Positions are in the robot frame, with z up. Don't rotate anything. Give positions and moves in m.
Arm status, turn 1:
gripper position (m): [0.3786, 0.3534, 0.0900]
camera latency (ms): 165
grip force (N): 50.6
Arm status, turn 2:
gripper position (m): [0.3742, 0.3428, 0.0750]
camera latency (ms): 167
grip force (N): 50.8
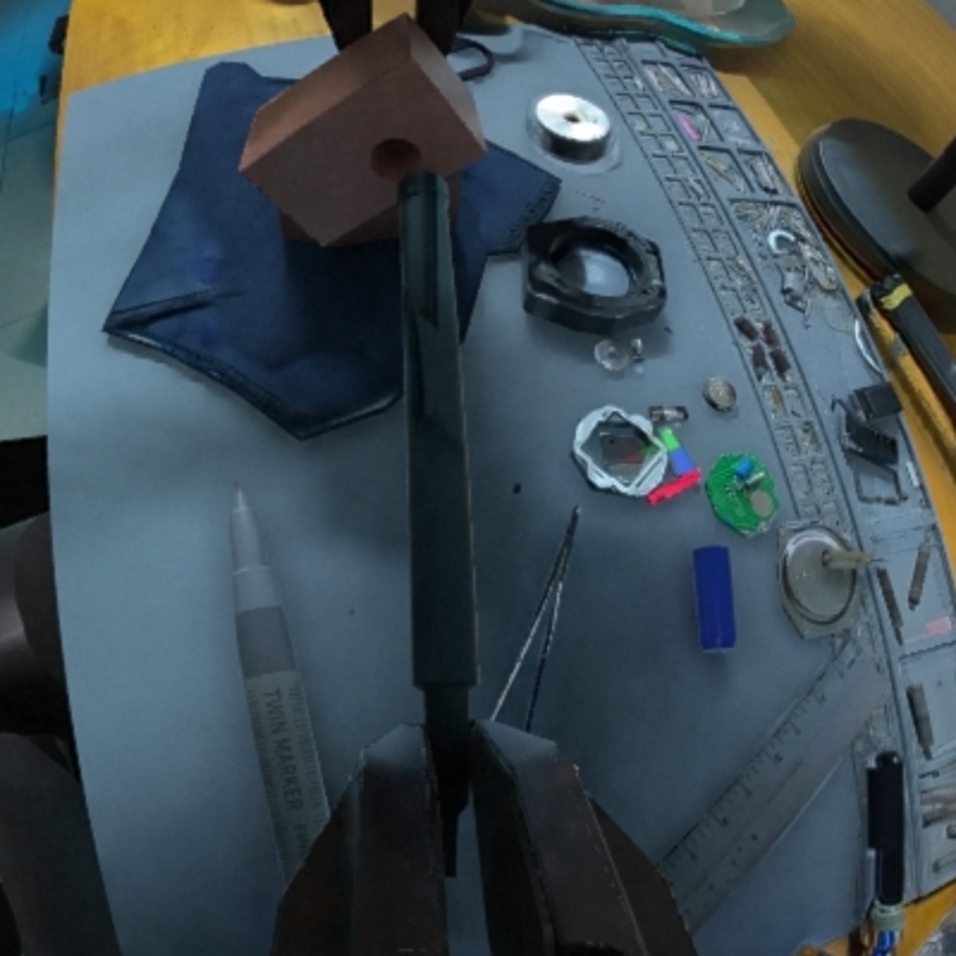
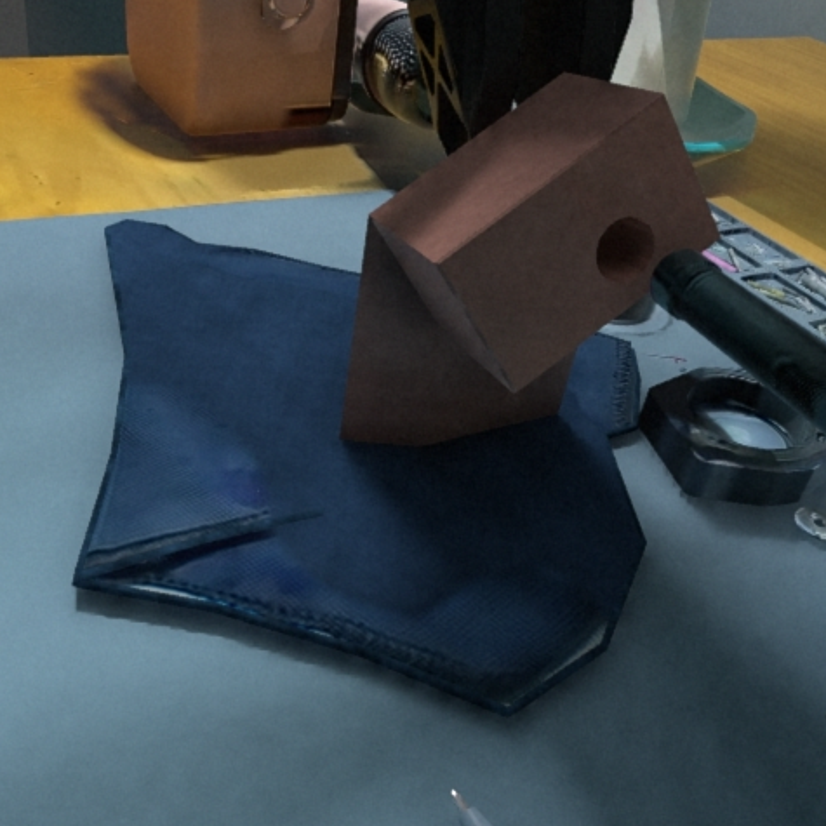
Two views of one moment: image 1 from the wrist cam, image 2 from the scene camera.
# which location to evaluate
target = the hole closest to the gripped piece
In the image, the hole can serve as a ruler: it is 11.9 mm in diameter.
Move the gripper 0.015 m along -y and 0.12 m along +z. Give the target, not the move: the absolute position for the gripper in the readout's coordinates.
[0.3742, 0.3278, 0.1950]

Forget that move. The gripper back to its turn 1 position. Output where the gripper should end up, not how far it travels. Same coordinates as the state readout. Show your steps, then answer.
Now at [0.3742, 0.3428, 0.0750]
Move by [0.0044, 0.0106, 0.0150]
x: 0.3742 + 0.0044 = 0.3786
y: 0.3428 + 0.0106 = 0.3534
z: 0.0750 + 0.0150 = 0.0900
=> [0.3786, 0.3534, 0.0900]
